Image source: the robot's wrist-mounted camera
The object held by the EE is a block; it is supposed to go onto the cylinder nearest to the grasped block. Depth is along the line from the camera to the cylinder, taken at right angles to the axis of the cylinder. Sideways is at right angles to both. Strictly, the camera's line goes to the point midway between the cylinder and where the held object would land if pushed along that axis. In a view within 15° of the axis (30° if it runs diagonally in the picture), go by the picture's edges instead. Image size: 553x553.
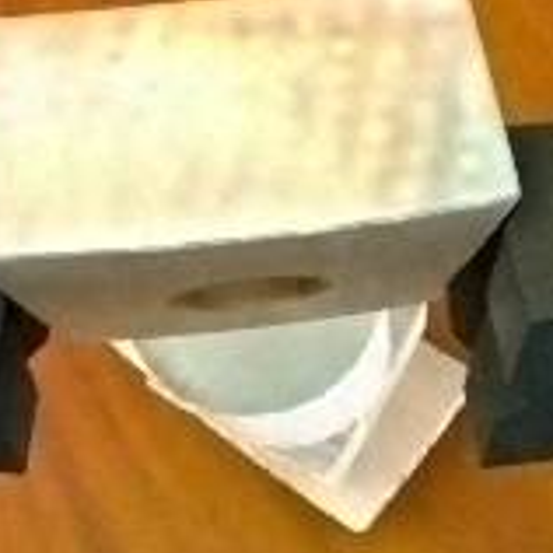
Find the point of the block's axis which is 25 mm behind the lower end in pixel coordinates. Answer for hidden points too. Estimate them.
(230, 137)
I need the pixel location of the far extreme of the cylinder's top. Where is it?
(193, 189)
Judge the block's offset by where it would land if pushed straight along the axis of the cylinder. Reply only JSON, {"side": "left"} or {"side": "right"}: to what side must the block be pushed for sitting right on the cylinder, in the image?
{"side": "left"}
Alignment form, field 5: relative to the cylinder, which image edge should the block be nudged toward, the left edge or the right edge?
Left edge
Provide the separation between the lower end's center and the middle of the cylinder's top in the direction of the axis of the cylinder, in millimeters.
28.2 mm
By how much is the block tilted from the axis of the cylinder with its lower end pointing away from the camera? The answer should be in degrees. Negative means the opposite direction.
+7.7
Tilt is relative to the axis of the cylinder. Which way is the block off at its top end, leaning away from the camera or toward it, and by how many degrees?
Toward the camera, 7.7°
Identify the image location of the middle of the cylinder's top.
(251, 292)
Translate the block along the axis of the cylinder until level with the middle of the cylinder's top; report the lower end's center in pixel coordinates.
(286, 324)
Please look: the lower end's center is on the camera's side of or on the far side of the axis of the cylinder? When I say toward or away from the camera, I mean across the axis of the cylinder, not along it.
Camera's side
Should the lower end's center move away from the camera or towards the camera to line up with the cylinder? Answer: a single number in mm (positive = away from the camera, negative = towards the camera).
+5.3
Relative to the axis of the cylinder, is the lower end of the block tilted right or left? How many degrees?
Left, 4.8°
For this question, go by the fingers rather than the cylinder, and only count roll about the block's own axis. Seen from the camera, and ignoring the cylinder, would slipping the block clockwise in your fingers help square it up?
Yes
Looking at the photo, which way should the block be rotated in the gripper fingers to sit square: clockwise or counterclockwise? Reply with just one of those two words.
clockwise
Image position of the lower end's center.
(242, 244)
